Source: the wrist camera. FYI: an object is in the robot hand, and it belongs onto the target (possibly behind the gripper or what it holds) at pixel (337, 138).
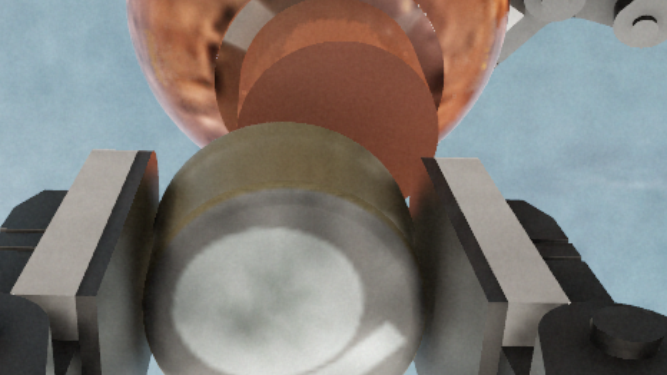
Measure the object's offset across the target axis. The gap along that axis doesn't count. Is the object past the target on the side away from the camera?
Yes
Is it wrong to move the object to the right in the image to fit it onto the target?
No
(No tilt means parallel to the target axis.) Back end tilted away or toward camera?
toward
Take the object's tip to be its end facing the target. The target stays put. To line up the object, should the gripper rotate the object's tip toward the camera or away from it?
Rotate the tip 7° toward the camera.
